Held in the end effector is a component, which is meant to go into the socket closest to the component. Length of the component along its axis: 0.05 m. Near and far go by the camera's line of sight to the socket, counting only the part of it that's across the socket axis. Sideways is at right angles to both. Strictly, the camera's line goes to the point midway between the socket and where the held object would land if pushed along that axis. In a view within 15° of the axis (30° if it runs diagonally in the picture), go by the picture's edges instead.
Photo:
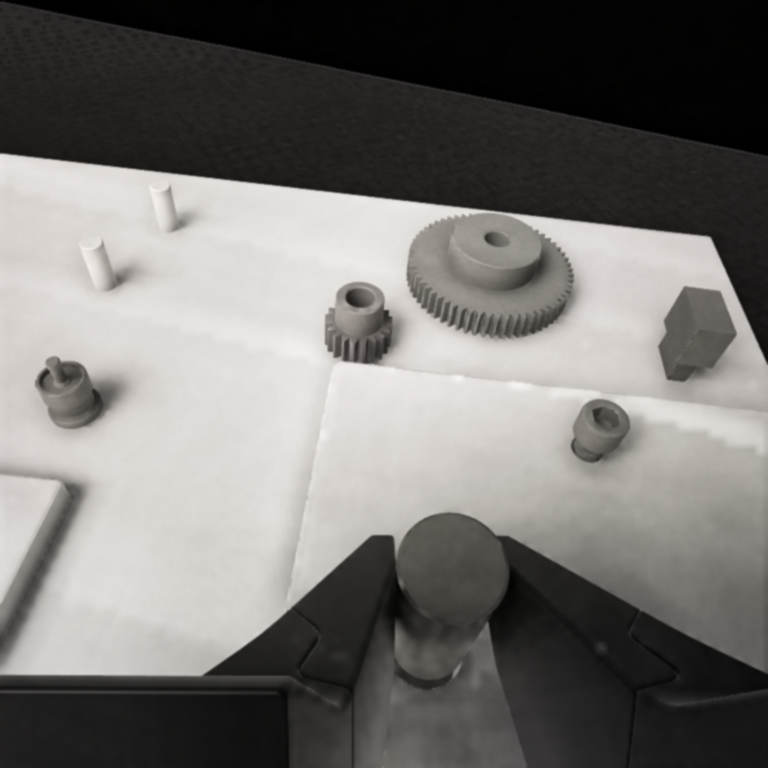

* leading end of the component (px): [428, 638]
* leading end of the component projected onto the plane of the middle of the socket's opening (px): [424, 646]
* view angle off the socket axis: 18 degrees
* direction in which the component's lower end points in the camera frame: [-0.01, 0.56, 0.83]
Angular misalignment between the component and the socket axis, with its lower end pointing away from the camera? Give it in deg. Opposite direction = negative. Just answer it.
7
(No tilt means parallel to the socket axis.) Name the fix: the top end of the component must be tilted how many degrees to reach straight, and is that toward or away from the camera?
7 degrees away from the camera
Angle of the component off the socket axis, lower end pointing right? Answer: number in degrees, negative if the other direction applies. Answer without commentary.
1
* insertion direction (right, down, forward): [-0.08, 0.64, 0.76]
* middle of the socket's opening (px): [425, 646]
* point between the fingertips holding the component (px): [431, 565]
